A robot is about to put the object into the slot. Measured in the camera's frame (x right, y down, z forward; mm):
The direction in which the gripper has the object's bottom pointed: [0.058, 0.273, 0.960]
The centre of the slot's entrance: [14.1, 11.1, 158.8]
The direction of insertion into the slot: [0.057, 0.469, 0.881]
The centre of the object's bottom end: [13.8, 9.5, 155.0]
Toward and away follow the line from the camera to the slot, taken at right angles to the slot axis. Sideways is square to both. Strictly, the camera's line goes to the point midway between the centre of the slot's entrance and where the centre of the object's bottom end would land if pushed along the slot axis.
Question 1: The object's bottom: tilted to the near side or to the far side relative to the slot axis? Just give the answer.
Far side
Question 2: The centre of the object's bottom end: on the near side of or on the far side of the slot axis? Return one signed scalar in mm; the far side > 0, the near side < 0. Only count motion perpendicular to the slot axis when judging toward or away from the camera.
-0.4
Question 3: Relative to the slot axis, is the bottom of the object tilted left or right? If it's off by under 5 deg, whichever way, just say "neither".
neither
